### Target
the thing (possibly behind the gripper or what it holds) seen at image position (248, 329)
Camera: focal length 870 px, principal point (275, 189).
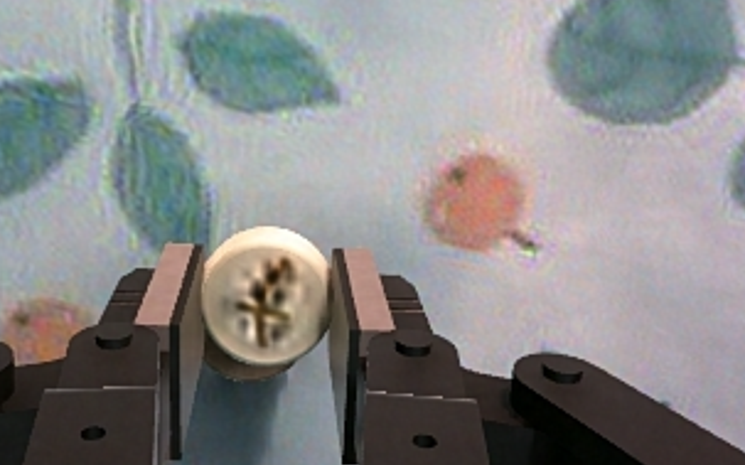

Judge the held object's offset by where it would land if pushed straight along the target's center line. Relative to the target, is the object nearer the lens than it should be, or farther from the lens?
Nearer

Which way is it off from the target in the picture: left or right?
Right

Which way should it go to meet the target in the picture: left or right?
Left

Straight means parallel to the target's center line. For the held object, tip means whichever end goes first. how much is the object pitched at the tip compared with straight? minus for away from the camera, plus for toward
-4.2°

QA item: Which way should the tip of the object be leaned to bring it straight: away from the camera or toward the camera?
The tip should be leaned 4.2° toward the camera.

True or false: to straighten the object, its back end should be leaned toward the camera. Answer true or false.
false
